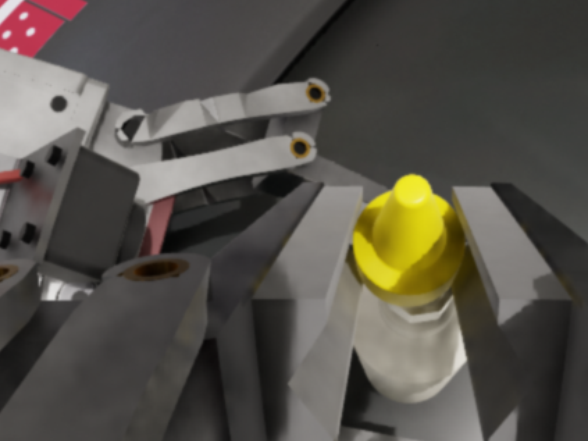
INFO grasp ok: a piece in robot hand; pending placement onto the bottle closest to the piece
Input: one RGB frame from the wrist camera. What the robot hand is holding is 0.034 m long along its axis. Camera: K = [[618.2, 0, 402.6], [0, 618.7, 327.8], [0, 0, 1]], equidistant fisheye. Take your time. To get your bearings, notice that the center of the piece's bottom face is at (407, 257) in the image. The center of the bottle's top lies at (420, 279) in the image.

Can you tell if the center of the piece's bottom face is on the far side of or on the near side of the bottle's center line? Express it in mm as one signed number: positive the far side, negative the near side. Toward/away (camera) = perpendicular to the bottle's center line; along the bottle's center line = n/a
2
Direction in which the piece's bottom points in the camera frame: [-0.01, 0.17, 0.99]
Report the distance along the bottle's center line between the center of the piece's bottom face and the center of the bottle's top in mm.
Hard to tell when looking along the axis: roughly 1 to 14 mm. A look from the side would settle it.
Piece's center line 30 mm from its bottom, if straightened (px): (412, 199)
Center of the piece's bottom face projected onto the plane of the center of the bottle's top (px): (407, 268)
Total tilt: 0°
